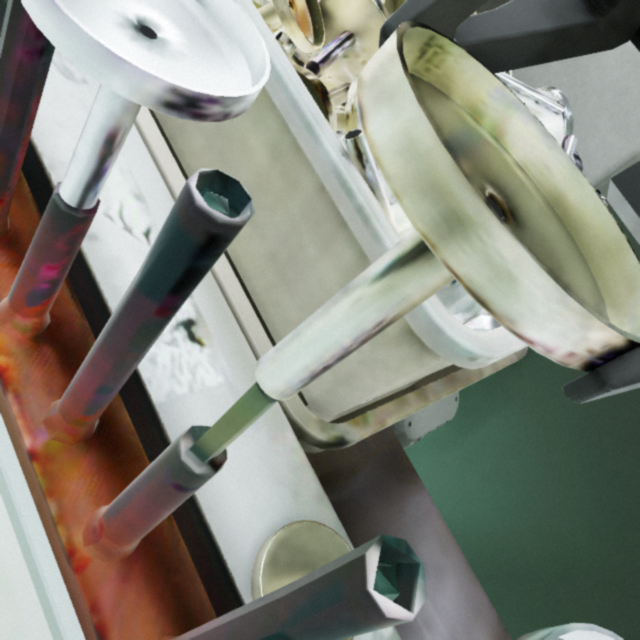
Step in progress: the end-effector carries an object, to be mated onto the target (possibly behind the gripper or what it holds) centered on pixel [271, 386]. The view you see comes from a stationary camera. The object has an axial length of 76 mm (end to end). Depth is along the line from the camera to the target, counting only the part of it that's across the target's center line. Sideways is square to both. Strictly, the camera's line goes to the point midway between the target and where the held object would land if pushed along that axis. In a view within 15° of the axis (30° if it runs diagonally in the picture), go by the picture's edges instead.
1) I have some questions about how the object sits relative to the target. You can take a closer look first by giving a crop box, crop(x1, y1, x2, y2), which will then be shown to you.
crop(210, 290, 360, 440)
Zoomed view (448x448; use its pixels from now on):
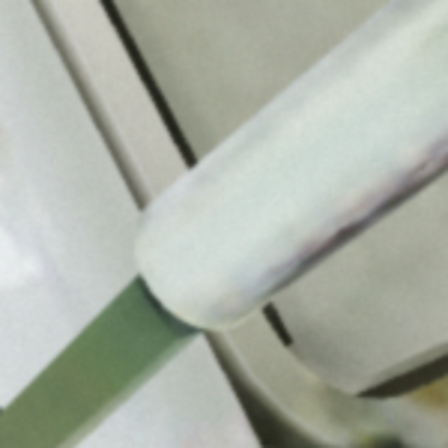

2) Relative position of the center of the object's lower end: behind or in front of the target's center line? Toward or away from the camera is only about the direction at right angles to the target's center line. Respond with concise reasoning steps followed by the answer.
Leading end at [197, 261], target at [184, 289]
Gap along the axis ≈ 6.2 mm
Pushed straight on, it lands at [159, 294]
Its miss has a component of 22.3 px toward the viewer
Scale that way ≈ 8.92 px/mm
Offset = 22.3 / 8.92 = 2.5 mm
=> In front

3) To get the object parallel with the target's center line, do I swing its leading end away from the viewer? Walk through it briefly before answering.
If it were straight, the object would be seen about 42° from end-on
It's seen about 46° from end-on
Its tail end leans 46 - 42 = 4° away from the viewer, so its leading end points toward the viewer
=> Yes

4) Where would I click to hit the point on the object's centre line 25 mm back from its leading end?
[390, 110]

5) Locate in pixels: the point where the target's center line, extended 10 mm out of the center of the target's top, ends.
[246, 237]
